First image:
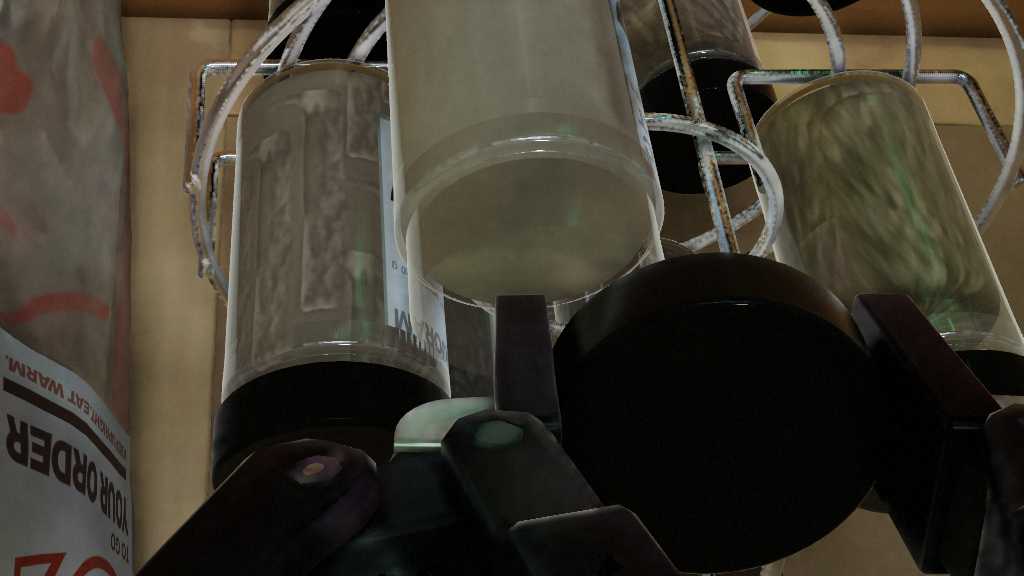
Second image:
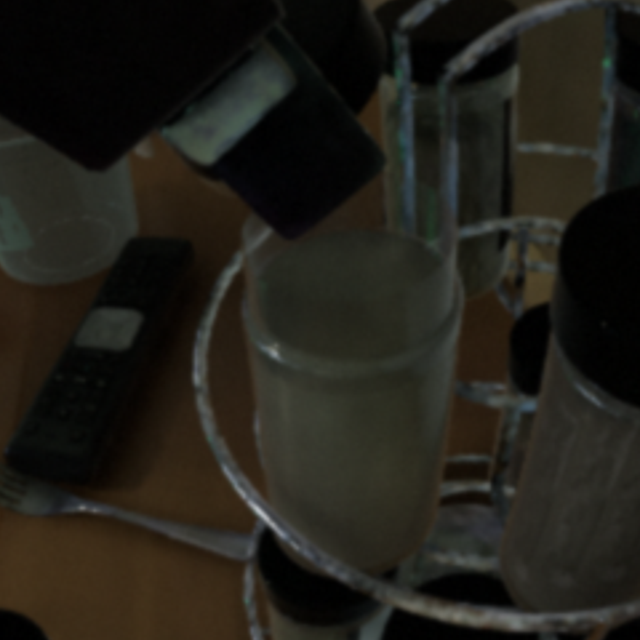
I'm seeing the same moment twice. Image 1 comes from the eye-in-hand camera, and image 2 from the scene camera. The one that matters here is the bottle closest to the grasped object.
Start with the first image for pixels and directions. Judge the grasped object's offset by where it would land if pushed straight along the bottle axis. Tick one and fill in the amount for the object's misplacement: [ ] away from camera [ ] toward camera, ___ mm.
Toward camera, 1.4 mm
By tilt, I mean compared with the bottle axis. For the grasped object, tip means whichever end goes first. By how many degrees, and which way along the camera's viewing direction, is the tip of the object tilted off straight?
24° away from the camera
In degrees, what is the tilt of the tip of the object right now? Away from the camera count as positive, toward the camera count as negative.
+24°
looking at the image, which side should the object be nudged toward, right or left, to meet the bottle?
left
